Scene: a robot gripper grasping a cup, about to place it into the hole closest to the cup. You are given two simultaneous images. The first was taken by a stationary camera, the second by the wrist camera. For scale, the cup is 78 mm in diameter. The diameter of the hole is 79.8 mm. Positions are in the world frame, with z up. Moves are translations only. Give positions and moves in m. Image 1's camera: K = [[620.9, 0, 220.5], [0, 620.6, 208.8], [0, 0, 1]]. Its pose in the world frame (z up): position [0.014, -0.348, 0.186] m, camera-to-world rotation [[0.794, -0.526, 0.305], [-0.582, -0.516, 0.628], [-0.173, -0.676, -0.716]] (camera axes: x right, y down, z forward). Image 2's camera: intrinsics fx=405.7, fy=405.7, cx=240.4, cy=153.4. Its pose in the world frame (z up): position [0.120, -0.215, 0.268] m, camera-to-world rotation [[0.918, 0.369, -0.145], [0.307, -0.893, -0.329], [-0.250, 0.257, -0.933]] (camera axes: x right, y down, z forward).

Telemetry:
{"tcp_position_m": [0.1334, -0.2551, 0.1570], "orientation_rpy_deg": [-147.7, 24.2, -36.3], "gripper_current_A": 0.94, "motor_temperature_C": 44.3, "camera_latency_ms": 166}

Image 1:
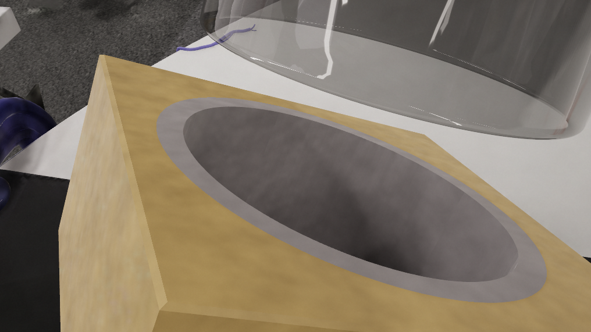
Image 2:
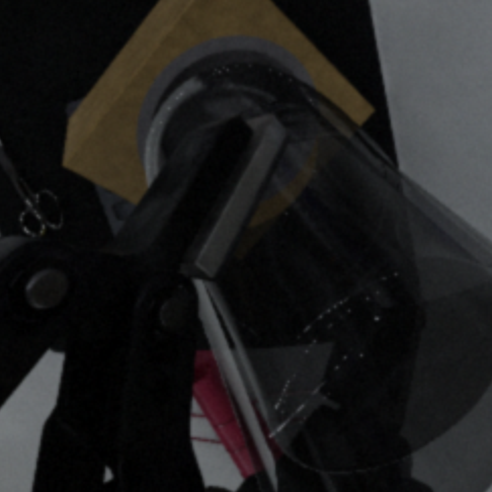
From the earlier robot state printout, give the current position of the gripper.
[0.1334, -0.2551, 0.1570]

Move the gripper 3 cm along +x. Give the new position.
[0.1634, -0.2551, 0.1570]

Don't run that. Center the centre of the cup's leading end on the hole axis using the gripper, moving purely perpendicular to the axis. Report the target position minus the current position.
[0.0051, 0.0006, -0.0035]
